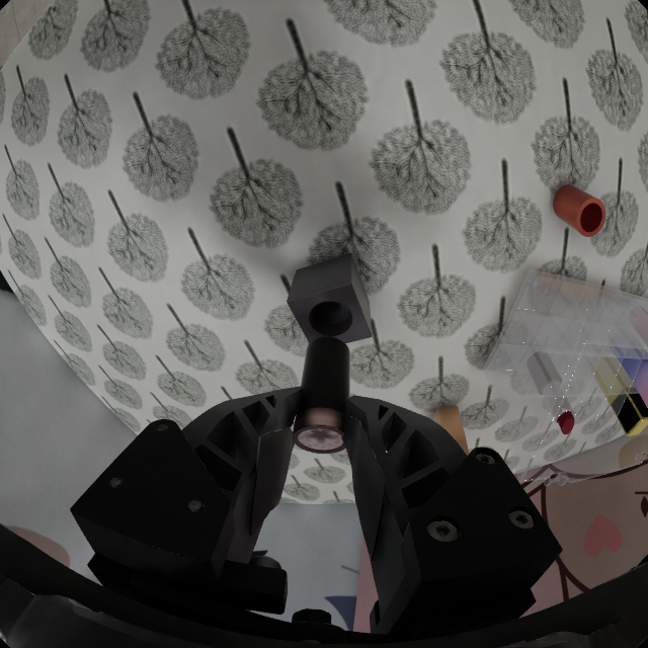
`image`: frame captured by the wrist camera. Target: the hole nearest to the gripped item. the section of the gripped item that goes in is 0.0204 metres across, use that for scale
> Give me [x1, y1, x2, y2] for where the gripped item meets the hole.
[190, 280, 400, 490]
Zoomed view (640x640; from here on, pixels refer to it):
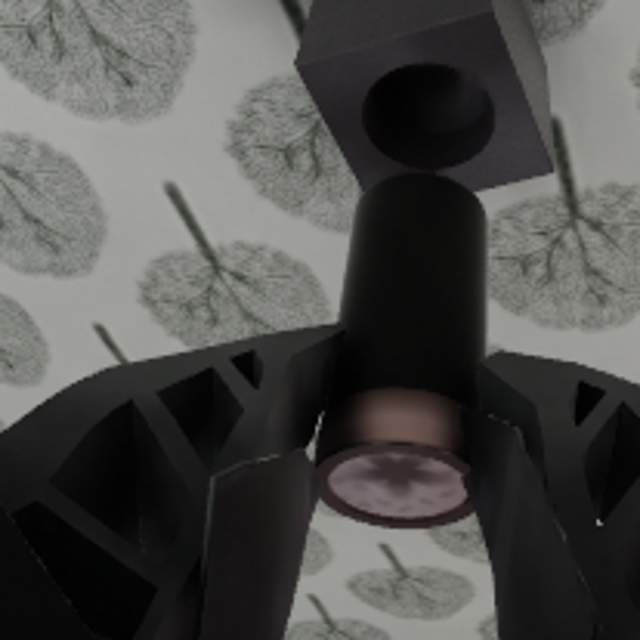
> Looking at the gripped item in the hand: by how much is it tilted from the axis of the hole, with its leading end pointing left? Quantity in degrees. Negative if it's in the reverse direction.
+1
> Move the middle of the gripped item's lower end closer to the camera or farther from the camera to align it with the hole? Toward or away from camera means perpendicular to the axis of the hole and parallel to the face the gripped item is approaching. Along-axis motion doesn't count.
Closer
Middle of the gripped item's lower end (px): [420, 222]
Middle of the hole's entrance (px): [428, 118]
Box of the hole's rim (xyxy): [361, 63, 495, 169]
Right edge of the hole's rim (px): [495, 124]
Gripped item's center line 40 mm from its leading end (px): [402, 449]
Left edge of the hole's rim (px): [361, 112]
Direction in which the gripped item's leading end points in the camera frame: [0.06, -0.63, 0.78]
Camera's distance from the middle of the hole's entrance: 15.5 cm
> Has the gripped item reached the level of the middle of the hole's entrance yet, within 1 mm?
No
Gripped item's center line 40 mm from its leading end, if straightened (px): [399, 447]
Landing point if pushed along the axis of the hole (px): [427, 140]
